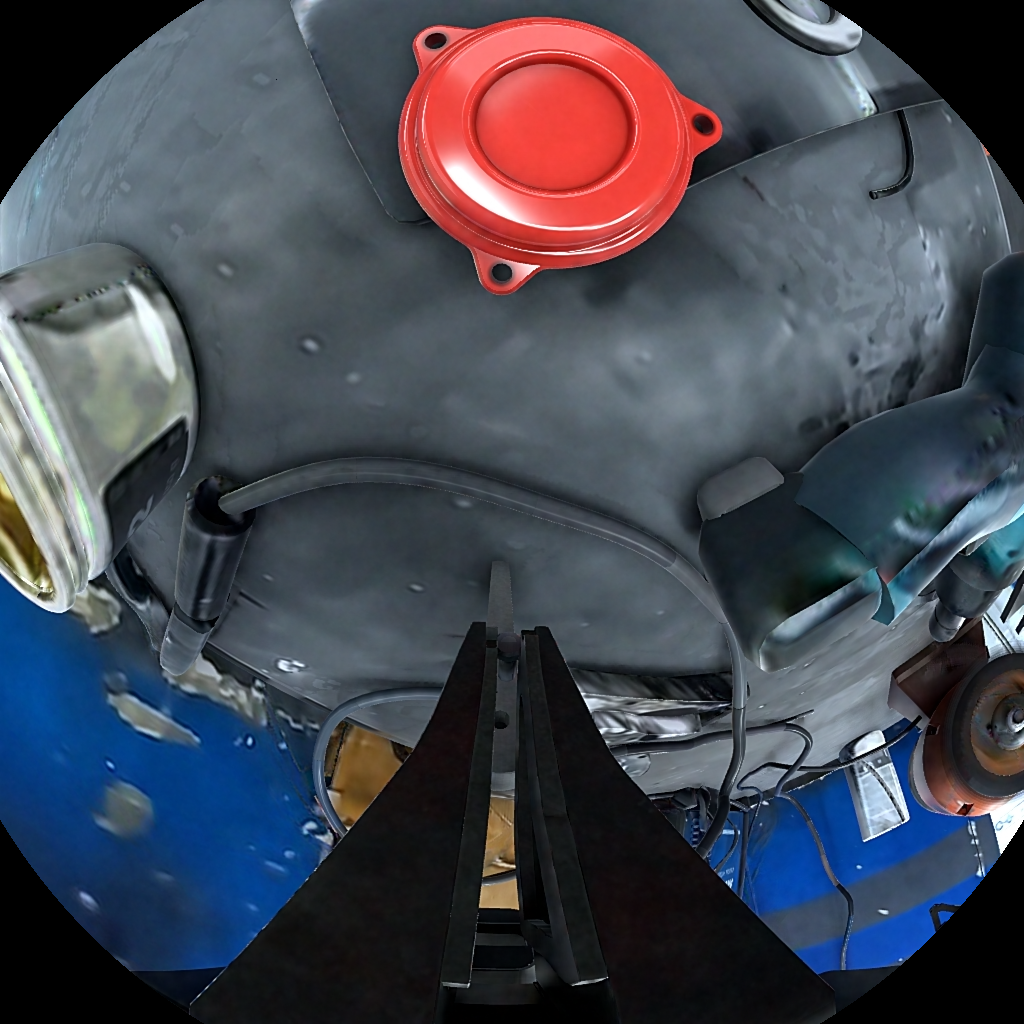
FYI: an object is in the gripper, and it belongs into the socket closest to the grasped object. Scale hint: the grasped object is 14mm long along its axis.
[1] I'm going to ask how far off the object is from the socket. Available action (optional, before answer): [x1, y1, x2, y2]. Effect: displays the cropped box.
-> [440, 650, 570, 780]
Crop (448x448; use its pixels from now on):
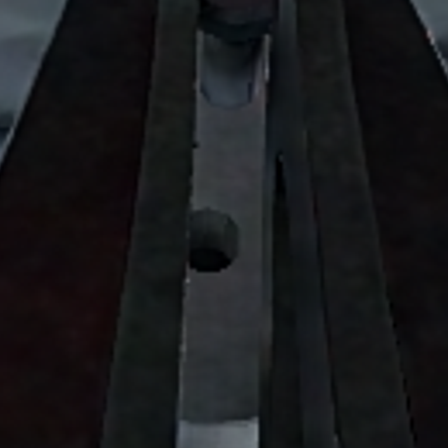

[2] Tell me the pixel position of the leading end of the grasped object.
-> (229, 88)

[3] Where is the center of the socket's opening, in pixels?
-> (206, 240)

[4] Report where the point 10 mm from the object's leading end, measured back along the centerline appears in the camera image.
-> (234, 1)

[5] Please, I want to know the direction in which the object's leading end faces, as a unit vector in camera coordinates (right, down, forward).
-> [-0.04, 0.82, 0.57]

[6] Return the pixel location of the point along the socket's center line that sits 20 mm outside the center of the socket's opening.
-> (215, 131)

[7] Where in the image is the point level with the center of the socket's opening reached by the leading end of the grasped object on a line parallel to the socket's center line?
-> (215, 239)

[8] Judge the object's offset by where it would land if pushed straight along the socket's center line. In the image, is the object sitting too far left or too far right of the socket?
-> Right

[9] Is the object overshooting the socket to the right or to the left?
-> right

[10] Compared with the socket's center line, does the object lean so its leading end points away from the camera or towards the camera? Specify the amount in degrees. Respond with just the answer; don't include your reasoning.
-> 3° towards

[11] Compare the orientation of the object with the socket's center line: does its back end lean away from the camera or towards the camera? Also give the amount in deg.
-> 3° away
